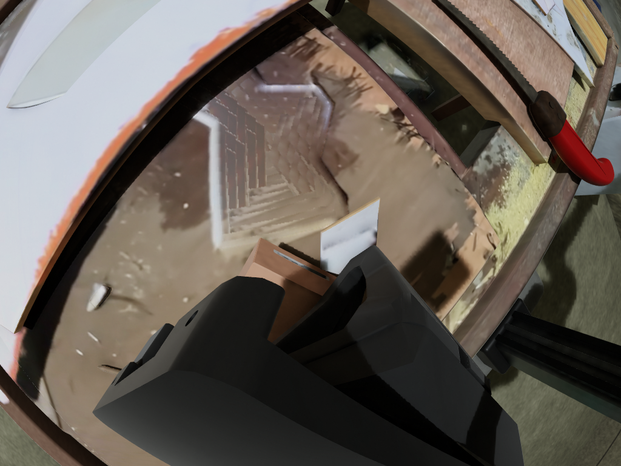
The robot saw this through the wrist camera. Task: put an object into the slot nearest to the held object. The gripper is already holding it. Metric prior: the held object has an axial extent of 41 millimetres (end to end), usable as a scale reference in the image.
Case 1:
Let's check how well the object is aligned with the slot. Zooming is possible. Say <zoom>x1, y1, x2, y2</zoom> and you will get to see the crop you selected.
<zoom>230, 170, 410, 350</zoom>
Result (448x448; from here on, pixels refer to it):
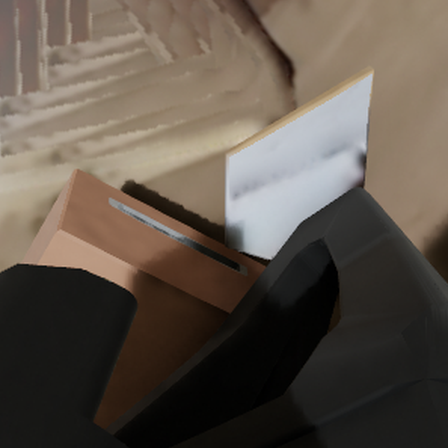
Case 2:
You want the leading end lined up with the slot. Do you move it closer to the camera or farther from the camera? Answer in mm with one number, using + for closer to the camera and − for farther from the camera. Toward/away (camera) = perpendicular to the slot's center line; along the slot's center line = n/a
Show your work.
Leading end at (239, 254), slot at (179, 237)
Gap along the axis ≈ 2.4 mm
Pushed straight in, it lands at (232, 264)
Its miss has a component of 8.3 px farther from the camera
Scale that way ≈ 2.19 px/mm
Offset = 8.3 / 2.19 = 3.8 mm
Final answer: 3.8
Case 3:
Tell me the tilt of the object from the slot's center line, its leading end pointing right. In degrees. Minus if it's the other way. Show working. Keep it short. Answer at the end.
Leading end at (239, 254)
30 mm back along its center line: (332, 119)
If it were straight, that would be at (333, 120)
The difference has a component of 1.0 px left
At about 5.81 px/mm, that's 1.0 / 5.81 = 0.2 mm
Its back end leans asin(0.2 / 30) = 0° that way
Final answer: 0
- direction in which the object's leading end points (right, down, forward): [-0.52, 0.81, 0.29]
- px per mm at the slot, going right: 5.6
